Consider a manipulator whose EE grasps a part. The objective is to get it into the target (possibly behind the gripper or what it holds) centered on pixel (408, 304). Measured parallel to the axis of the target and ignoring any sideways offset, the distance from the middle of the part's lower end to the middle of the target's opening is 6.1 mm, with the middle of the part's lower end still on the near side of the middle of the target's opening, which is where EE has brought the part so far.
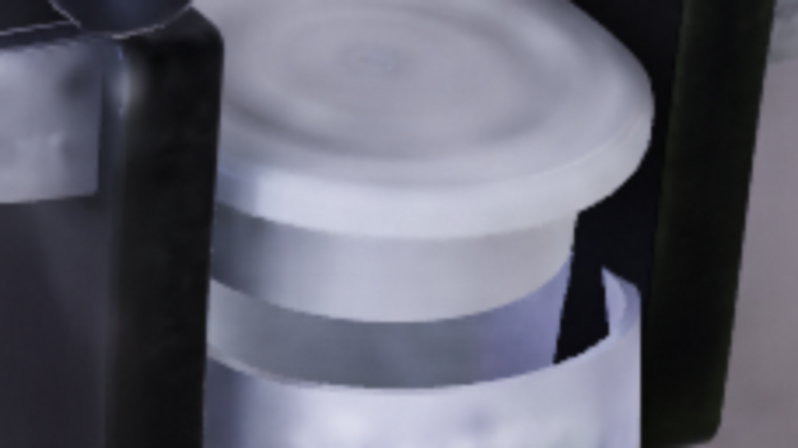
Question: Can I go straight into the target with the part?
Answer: No. Swing the part's back end 7 degrees left and 8 degrees farther from the camera, pivoting on its lower end. Shift the part 2.9 mm right and 0.9 mm closer to the camera. Then push it straight in.
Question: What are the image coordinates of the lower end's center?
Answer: (360,212)
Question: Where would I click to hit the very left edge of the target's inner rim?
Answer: (190,309)
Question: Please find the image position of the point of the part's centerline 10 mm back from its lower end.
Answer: (375,73)
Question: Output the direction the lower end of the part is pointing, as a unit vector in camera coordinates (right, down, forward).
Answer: [-0.07, 0.85, 0.52]
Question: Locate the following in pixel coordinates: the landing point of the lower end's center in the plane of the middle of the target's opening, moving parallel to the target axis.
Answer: (362,300)
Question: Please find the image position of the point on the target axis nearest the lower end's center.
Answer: (406,216)
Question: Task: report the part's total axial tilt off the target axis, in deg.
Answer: 11 degrees
